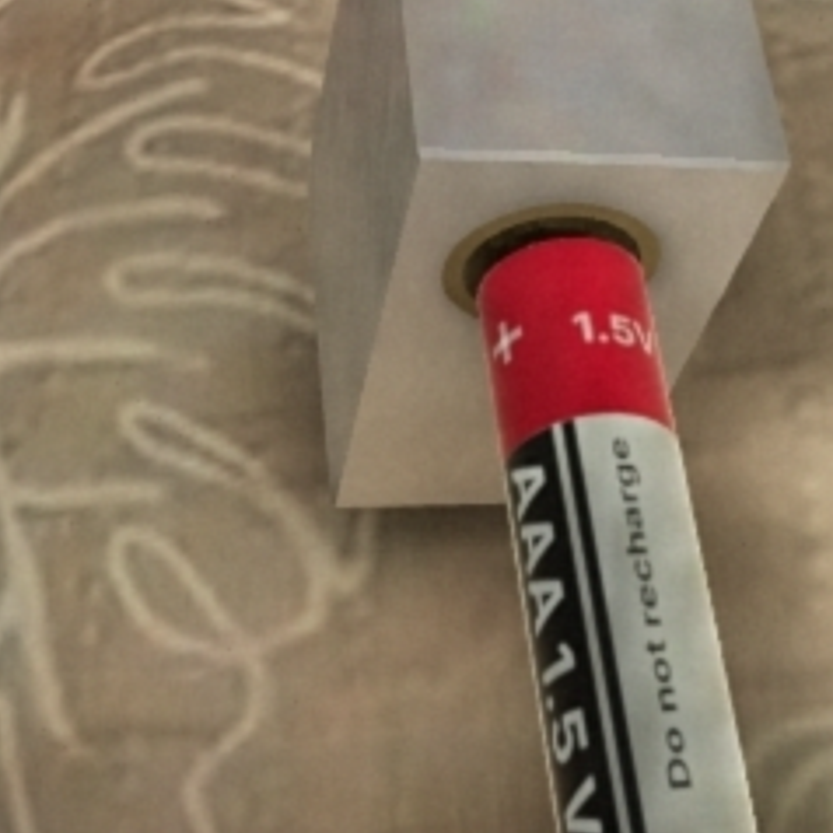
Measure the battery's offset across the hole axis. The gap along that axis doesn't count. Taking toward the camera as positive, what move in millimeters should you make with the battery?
-2.5 mm

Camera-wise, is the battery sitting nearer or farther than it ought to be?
nearer

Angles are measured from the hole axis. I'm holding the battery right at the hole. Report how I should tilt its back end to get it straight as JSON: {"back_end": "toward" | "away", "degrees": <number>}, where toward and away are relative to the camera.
{"back_end": "away", "degrees": 4}
